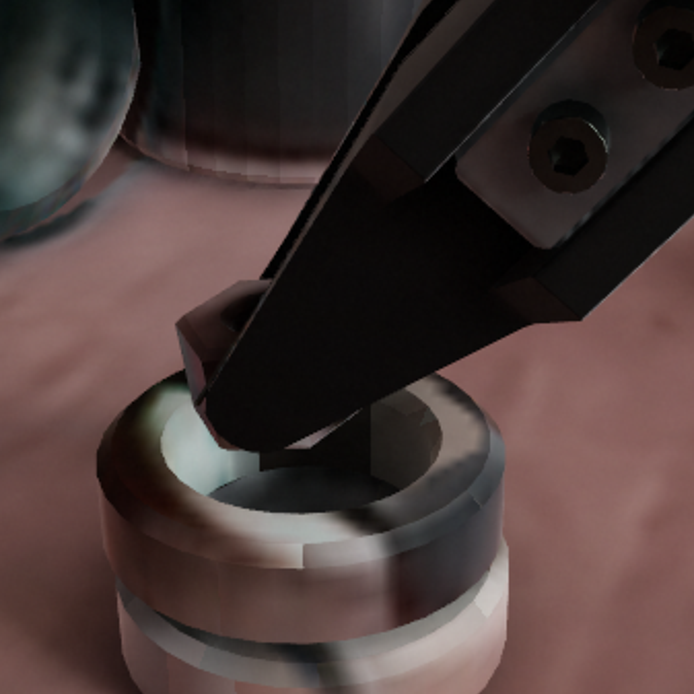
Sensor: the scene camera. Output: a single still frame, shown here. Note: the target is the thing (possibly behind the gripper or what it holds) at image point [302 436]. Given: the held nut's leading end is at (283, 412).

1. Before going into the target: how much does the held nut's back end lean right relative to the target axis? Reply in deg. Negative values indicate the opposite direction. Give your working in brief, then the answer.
Lower end at (283, 412)
10 mm back along its center line: (264, 311)
If it were straight, that would be at (279, 311)
The difference has a component of 15.7 px left
At about 11.84 px/mm, that's 15.7 / 11.84 = 1.3 mm
Its back end leans asin(1.3 / 10) = 7° that way, so its lower end points right
=> -7
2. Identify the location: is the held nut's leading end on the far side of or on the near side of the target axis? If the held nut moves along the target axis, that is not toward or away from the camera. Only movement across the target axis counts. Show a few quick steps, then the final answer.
Lower end at (283, 412), target at (302, 436)
Gap along the axis ≈ 6.4 mm
Pushed straight in, it lands at (285, 472)
Its miss has a component of 35.8 px to the near side
Scale that way ≈ 5.88 px/mm
Offset = 35.8 / 5.88 = 6.1 mm
=> near side
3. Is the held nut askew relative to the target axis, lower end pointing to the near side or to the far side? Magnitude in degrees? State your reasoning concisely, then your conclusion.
Lower end at (283, 412)
10 mm back along its center line: (264, 311)
If it were straight, that would be at (279, 311)
The difference has a component of 1.3 px to the far side
At about 5.52 px/mm, that's 1.3 / 5.52 = 0.2 mm
Its back end leans asin(0.2 / 10) = 1° that way, so its lower end points to the near side
=> 1° to the near side
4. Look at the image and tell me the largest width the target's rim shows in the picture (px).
274
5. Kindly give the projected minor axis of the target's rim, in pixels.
145
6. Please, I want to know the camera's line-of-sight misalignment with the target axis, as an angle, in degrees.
58
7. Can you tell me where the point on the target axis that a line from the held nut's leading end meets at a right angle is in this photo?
(301, 376)
